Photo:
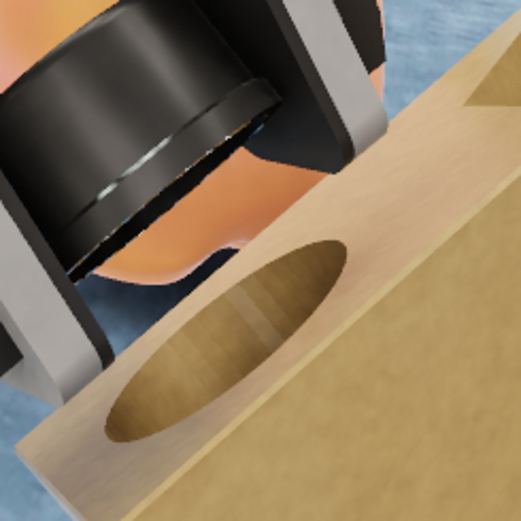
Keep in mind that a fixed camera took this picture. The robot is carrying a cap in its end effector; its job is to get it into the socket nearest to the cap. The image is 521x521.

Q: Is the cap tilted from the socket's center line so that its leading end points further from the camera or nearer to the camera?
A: Nearer
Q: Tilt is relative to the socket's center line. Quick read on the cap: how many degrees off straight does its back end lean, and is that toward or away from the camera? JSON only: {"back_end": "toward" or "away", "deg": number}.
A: {"back_end": "away", "deg": 14.7}
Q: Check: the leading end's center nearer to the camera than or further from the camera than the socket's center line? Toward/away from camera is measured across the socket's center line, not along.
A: Nearer
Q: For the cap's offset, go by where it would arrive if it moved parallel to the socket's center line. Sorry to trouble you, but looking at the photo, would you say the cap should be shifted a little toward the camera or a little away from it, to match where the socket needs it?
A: away
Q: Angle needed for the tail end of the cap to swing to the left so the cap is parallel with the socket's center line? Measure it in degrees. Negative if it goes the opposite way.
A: -1.3
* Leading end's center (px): [160, 205]
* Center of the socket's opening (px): [224, 338]
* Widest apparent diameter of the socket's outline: 305 px
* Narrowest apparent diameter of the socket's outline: 80 px
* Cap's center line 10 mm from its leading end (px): [97, 130]
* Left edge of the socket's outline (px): [105, 434]
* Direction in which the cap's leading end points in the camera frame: [0.65, 0.76, -0.04]
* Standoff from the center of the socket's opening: 18.8 mm
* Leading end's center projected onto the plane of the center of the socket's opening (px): [271, 343]
